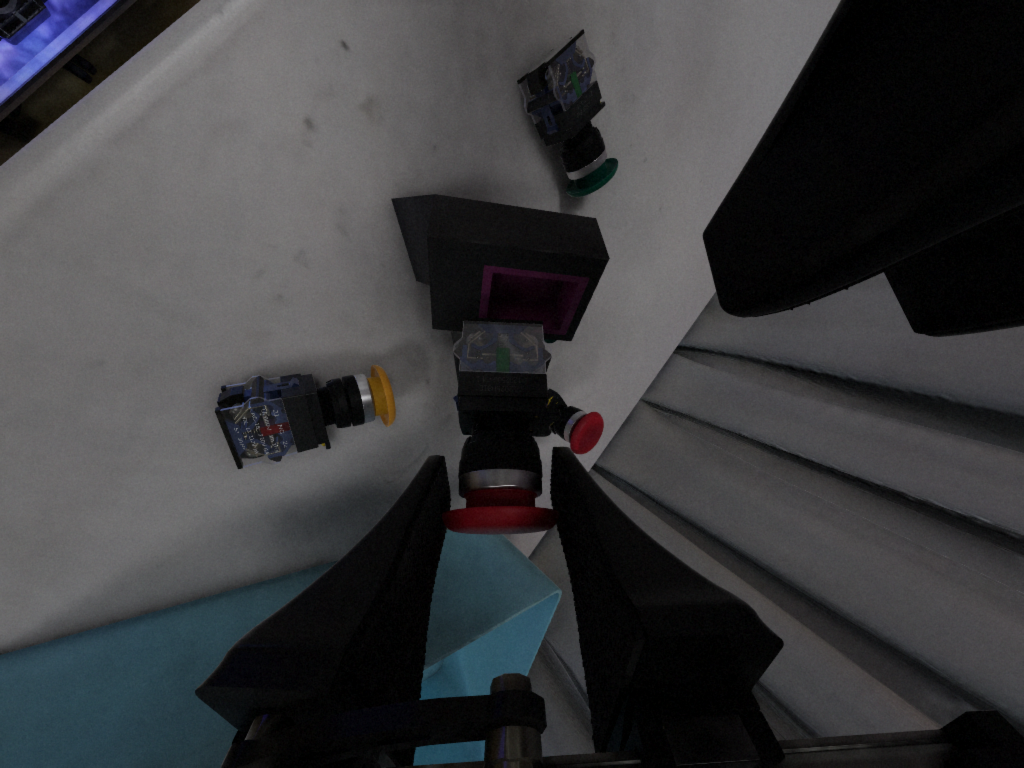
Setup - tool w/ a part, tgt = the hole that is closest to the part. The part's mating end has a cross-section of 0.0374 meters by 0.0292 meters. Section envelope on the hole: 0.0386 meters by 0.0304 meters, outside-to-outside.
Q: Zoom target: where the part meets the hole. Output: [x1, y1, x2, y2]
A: [250, 160, 710, 620]
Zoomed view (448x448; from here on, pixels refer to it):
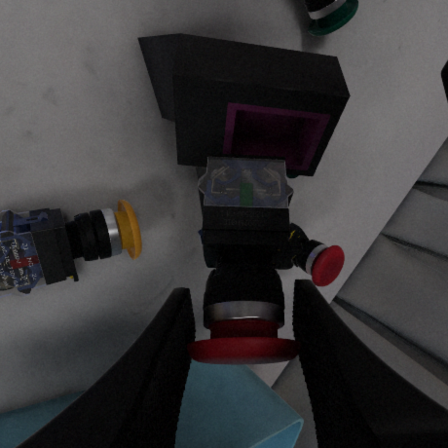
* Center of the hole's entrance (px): (272, 140)
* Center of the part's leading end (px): (245, 175)
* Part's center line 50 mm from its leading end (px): (243, 284)
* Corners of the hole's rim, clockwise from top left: (236, 109), (320, 119), (301, 165), (229, 159)
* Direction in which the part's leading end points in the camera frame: [-0.01, -0.88, 0.47]
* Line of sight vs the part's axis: 54 degrees
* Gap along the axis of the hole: 21.2 mm
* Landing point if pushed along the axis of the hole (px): (244, 143)
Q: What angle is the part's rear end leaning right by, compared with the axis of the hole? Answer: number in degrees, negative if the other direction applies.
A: -2
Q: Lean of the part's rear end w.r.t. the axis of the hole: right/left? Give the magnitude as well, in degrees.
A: Left, 2 degrees
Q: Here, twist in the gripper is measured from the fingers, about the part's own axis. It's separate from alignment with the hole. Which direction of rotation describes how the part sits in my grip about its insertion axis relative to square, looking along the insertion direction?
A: Clockwise
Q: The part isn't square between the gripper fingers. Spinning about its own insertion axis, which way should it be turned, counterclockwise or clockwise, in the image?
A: counterclockwise
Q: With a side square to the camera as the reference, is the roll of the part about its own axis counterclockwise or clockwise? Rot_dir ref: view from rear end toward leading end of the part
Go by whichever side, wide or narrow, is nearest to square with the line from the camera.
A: Clockwise
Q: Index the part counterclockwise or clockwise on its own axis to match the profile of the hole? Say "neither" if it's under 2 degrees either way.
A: Clockwise
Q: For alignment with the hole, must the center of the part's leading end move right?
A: Yes
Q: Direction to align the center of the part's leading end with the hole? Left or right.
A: Right
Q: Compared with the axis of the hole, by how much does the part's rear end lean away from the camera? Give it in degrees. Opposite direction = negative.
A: 6
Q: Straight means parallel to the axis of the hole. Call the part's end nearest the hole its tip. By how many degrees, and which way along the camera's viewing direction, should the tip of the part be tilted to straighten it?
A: 6° away from the camera
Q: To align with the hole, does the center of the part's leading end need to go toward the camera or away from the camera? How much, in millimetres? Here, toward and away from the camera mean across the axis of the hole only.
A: Toward, 0.7 mm
